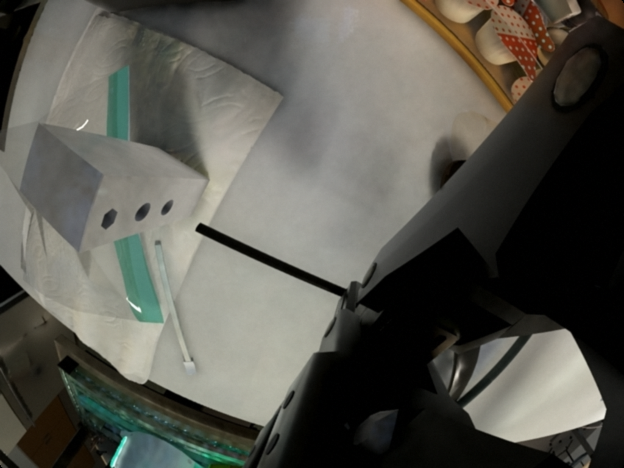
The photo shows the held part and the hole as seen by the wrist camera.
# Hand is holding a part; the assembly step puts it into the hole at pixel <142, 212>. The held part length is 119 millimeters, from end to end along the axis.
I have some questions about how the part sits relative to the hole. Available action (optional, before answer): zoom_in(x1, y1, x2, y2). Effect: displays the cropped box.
zoom_in(60, 120, 280, 340)
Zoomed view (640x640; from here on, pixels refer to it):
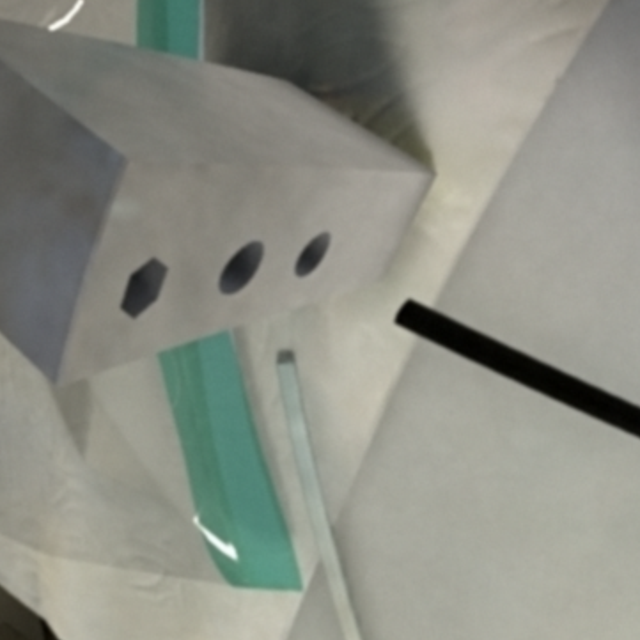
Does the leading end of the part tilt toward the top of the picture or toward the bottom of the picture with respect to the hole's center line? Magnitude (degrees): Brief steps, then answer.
Leading end at [402, 311]
20 mm back along its center line: [541, 377]
If it were straight, that would be at [533, 392]
The difference has a component of 16.3 px toward the top of the picture
At about 7.9 px/mm, that's 16.3 / 7.9 = 2.1 mm
Its rear end leans asin(2.1 / 20) = 6° that way, so its leading end points toward the bottom of the picture
Answer: 6 degrees down
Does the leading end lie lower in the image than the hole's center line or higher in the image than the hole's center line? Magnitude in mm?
6.9 mm higher
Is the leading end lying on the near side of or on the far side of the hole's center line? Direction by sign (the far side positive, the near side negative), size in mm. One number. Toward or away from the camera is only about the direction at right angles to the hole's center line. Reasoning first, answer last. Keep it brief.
Leading end at [402, 311], hole at [241, 268]
Gap along the axis ≈ 21.9 mm
Pushed straight in, it lands at [274, 227]
Its miss has a component of 6.9 px to the far side
Scale that way ≈ 3.19 px/mm
Offset = 6.9 / 3.19 = 2.2 mm
Answer: 2.2
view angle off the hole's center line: 64 degrees
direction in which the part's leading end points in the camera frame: [-0.89, -0.42, -0.15]
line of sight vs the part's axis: 76 degrees
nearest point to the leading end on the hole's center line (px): [370, 355]
